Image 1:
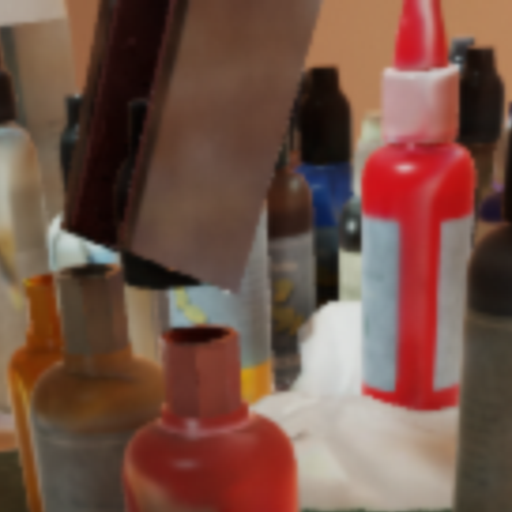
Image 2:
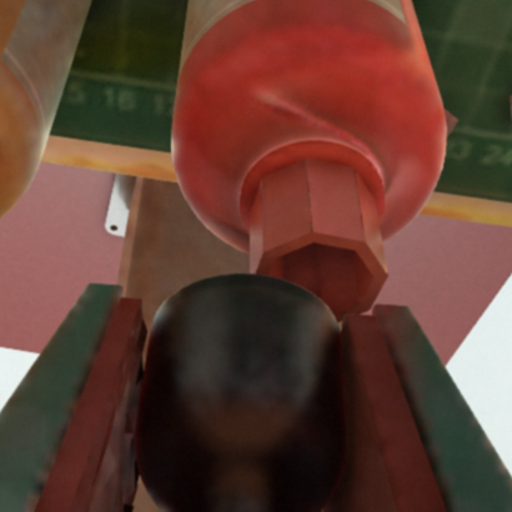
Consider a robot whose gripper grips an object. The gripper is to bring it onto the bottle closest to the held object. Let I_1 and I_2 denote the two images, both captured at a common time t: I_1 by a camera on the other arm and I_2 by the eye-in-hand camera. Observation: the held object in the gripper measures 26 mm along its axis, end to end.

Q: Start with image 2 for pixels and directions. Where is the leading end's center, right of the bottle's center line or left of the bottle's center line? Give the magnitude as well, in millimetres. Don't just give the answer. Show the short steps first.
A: Leading end at [245, 338], bottle at [318, 282]
Gap along the axis ≈ 7.8 mm
Pushed straight on, it lands at [245, 282]
Its miss has a component of 72.8 px left
Scale that way ≈ 9.3 px/mm
Offset = 72.8 / 9.3 = 7.8 mm
=> 7.8 mm left

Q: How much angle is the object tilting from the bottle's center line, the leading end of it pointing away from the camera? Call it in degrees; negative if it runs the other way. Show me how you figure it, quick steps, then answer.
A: If it were straight, the object would be seen about 50° from end-on
It's seen about 49° from end-on
Its rear end leans 50 - 49 = 1° toward the camera, so its leading end points away from the camera
=> 1

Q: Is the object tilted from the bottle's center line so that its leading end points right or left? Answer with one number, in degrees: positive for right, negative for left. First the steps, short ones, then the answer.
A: Leading end at [245, 338]
10 mm back along its center line: [241, 421]
If it were straight, that would be at [244, 422]
The difference has a component of 2.9 px left
At about 10.9 px/mm, that's 2.9 / 10.9 = 0.3 mm
Its rear end leans asin(0.3 / 10) = 2° that way, so its leading end points right
=> 2

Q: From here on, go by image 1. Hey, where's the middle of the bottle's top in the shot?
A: [199, 334]

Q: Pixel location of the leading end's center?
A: [174, 279]

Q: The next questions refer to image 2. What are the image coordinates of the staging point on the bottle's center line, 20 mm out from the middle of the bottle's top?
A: [332, 443]

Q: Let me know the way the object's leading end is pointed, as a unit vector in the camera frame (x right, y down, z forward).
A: [0.04, -0.67, 0.74]

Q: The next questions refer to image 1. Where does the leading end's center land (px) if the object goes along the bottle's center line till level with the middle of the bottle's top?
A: [178, 326]

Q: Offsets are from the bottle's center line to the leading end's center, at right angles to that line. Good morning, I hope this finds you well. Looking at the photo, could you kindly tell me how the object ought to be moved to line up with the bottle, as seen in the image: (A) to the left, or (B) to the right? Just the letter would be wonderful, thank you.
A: B

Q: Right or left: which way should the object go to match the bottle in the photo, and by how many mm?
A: Right, 3.9 mm

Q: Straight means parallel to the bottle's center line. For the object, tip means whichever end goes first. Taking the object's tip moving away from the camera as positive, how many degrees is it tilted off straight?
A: -2°

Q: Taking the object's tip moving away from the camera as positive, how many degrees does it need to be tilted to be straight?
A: 2°
